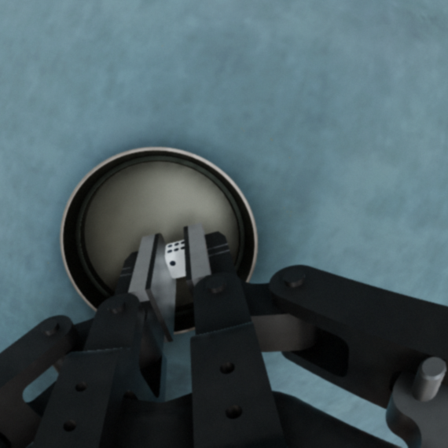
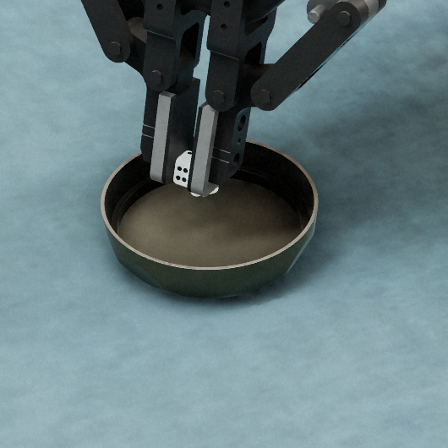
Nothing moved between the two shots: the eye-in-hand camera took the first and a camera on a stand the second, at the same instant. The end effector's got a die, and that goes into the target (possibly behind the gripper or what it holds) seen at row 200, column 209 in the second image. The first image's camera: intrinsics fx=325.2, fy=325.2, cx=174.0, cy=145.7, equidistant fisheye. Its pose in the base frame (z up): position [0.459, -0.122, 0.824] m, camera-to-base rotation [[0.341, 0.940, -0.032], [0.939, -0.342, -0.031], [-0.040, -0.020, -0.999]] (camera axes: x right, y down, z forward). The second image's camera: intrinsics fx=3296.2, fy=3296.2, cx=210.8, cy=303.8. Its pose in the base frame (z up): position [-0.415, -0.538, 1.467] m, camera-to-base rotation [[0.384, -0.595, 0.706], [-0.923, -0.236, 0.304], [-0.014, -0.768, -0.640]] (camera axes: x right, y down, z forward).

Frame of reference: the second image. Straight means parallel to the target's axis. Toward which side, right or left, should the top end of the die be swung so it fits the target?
left
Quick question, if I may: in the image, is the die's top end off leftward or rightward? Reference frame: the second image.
It is off 8.8° rightward.
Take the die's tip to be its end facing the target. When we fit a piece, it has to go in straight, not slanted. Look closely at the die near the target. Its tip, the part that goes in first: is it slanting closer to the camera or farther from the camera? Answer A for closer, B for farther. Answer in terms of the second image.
A
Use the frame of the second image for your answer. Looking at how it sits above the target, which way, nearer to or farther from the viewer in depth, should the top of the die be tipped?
Toward the viewer
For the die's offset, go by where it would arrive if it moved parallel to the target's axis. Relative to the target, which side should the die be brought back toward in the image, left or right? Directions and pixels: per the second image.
Right
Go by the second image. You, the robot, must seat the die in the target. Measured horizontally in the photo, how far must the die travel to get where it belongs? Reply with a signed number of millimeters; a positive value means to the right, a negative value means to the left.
+7.5 mm
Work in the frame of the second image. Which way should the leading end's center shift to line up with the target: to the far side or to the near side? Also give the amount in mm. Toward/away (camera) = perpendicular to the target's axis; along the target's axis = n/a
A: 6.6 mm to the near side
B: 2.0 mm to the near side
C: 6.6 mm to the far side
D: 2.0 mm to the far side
A
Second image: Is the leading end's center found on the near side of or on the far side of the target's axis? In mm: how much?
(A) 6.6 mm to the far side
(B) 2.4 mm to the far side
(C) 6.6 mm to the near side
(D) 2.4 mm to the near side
A
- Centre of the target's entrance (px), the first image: [156, 249]
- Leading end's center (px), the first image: [180, 251]
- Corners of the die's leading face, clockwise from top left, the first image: [163, 243], [190, 236], [197, 258], [172, 265]
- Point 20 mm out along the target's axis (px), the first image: [150, 265]
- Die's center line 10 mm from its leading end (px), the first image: [180, 265]
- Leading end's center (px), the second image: [189, 182]
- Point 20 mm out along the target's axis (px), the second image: [208, 158]
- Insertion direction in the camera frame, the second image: [0.01, 0.77, 0.64]
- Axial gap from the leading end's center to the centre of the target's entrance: 3.6 mm
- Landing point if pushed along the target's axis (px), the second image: [189, 190]
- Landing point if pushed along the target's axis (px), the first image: [181, 248]
